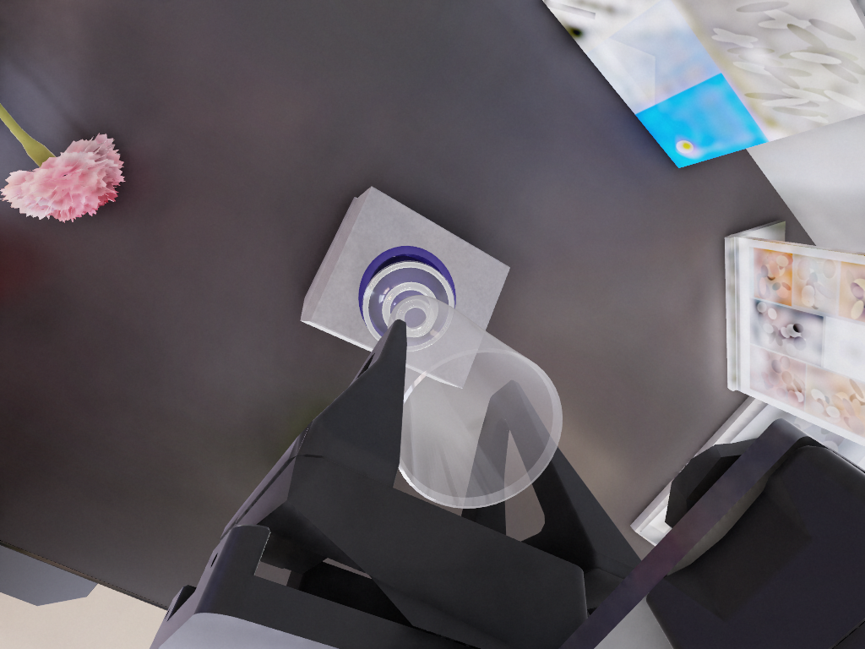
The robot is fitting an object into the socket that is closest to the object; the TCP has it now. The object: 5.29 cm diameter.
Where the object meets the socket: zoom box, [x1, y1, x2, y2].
[240, 50, 730, 540]
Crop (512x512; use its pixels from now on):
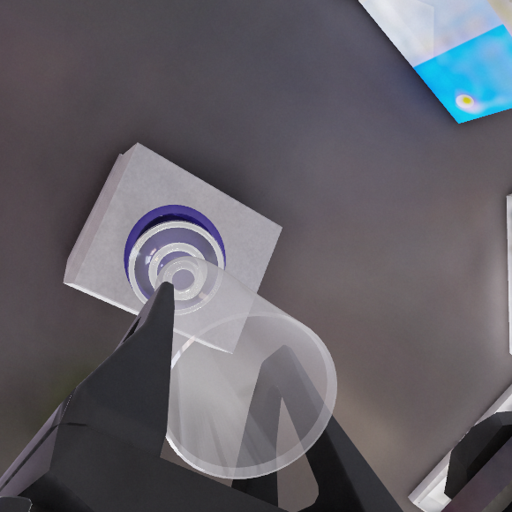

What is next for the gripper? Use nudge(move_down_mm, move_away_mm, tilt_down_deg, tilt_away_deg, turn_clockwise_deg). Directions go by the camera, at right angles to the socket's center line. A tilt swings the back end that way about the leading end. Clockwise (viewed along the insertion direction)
nudge(-5.2, 7.6, -13, 14, 0)

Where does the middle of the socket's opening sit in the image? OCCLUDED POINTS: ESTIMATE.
(177, 259)

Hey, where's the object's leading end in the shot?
(176, 268)

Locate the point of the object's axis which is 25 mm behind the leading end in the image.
(183, 280)

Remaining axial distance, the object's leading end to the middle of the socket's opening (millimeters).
18 mm

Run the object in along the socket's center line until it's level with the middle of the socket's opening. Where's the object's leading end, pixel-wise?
(165, 269)

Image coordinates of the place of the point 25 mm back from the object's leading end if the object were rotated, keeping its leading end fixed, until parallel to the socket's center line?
(194, 268)
